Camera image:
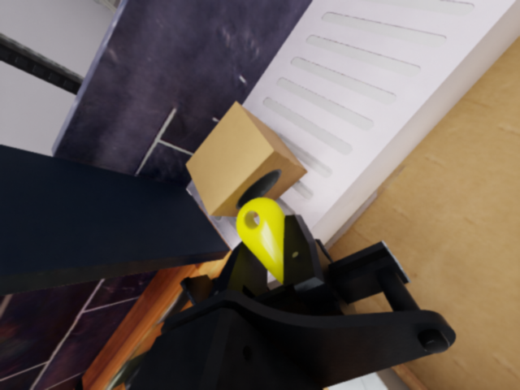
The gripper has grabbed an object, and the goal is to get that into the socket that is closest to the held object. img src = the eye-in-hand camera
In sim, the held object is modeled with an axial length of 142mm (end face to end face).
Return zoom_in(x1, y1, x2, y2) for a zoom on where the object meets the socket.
zoom_in(170, 130, 310, 270)
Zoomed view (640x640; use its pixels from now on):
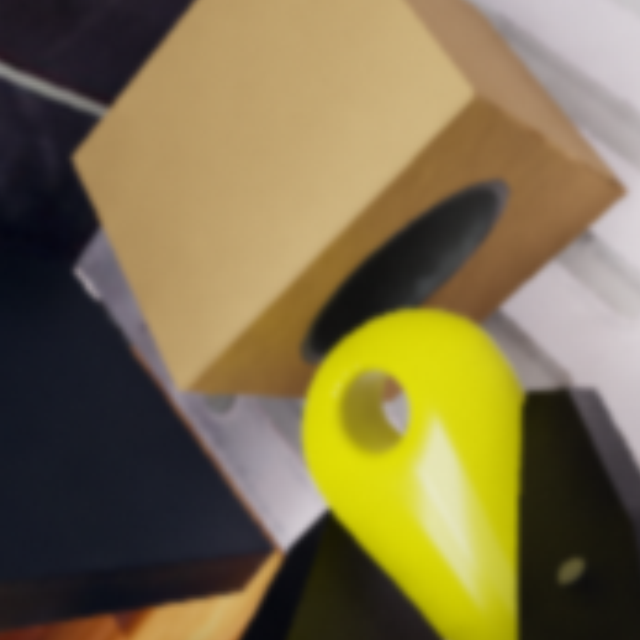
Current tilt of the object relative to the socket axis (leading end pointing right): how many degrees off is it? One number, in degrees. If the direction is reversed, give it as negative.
-1
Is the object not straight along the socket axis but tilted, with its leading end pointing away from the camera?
No
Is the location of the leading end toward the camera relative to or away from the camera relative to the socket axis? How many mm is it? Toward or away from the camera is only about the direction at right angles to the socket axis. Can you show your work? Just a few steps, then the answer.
Leading end at [352, 335], socket at [402, 277]
Gap along the axis ≈ 3.6 mm
Pushed straight in, it lands at [341, 314]
Its miss has a component of 0.1 px away from the camera
Scale that way ≈ 3.35 px/mm
Offset = 0.1 / 3.35 = 0.0 mm
Final answer: 0.0 mm
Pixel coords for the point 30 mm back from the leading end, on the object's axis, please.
[474, 530]
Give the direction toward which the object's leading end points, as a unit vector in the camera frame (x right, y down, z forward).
[-0.53, -0.81, 0.26]
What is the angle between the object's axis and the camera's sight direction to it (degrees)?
75 deg
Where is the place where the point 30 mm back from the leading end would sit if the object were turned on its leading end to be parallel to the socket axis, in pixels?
[465, 530]
